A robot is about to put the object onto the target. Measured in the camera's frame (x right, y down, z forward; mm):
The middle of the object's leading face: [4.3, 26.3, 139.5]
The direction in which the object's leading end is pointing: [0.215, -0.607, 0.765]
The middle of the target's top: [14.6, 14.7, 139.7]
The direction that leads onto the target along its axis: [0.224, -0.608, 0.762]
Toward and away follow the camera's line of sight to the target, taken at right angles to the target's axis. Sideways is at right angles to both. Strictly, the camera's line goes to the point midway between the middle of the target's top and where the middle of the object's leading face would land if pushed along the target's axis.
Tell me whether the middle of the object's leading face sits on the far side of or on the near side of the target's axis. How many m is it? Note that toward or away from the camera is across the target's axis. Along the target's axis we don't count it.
far side, 0.0099 m

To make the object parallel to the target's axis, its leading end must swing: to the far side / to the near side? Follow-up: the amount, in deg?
near side, 0.2°

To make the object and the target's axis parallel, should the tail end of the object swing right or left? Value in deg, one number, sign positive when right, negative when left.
-0.5

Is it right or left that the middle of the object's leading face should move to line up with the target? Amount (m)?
right, 0.0073 m
